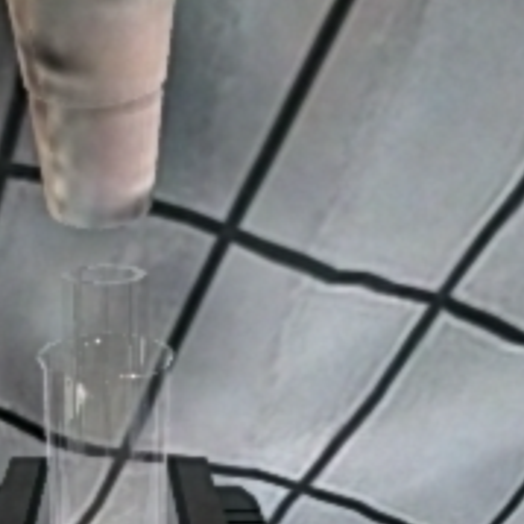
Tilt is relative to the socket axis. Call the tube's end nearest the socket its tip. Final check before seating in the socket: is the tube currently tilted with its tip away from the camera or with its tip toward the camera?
It is tilted with its tip 17° away from the camera.
